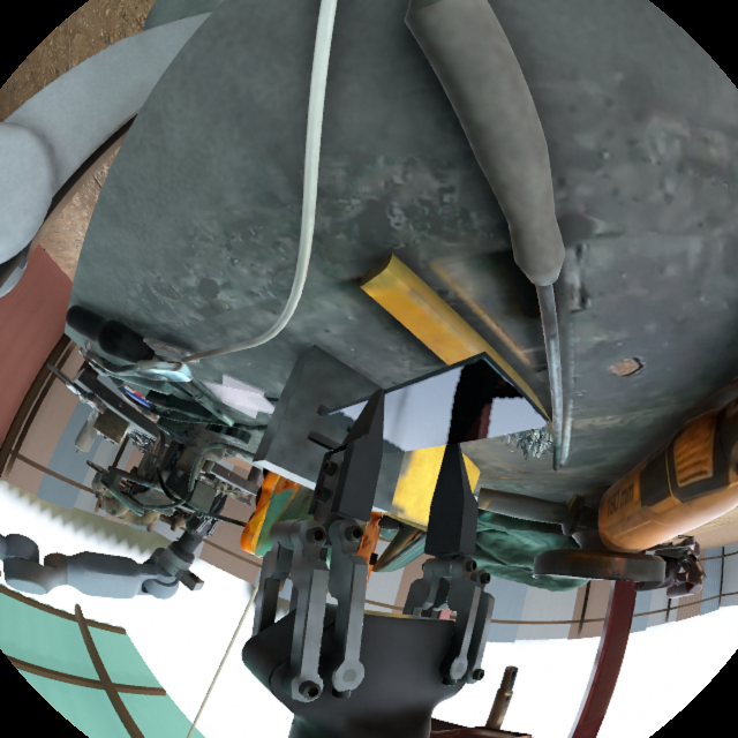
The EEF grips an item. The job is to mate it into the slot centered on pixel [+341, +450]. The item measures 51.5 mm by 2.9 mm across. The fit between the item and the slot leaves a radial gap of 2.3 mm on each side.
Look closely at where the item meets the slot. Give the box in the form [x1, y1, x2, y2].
[220, 240, 660, 680]
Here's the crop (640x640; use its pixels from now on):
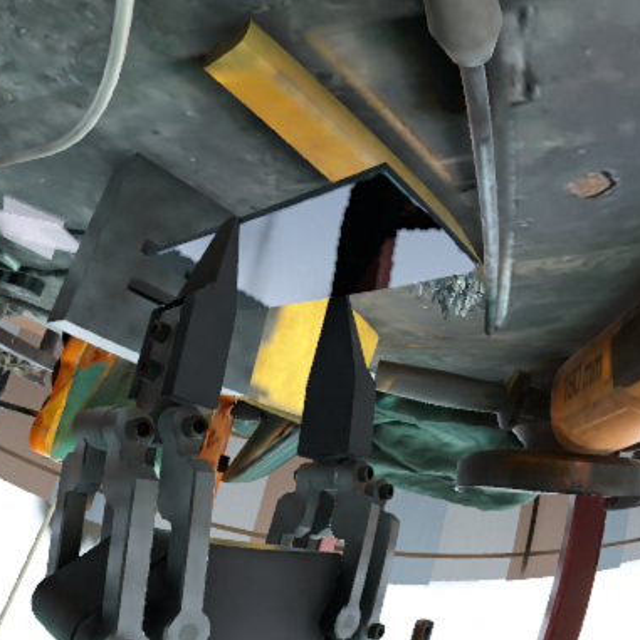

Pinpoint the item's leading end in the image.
(197,282)

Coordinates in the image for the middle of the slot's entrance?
(176,305)

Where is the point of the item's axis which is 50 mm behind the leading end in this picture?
(281,264)

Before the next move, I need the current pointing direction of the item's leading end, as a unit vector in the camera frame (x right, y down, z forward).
[-0.59, 0.28, 0.75]

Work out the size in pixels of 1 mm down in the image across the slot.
2.0

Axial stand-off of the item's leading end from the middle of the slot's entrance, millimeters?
40 mm

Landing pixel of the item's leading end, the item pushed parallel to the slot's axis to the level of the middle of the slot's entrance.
(151,293)

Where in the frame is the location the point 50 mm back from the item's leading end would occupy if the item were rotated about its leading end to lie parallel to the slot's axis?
(280,262)

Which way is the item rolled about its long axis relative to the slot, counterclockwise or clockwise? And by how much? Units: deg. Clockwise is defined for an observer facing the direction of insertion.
clockwise, 2°

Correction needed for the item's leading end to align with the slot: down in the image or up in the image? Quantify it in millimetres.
down, 8 mm

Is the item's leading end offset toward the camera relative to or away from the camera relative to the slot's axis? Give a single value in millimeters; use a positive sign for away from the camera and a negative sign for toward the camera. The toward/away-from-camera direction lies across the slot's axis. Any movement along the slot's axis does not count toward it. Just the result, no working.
-12

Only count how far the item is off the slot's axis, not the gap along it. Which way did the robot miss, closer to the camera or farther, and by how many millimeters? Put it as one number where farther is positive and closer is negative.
-12 mm

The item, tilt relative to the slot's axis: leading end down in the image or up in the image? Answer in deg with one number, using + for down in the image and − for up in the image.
-1

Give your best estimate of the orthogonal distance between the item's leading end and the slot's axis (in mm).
15 mm
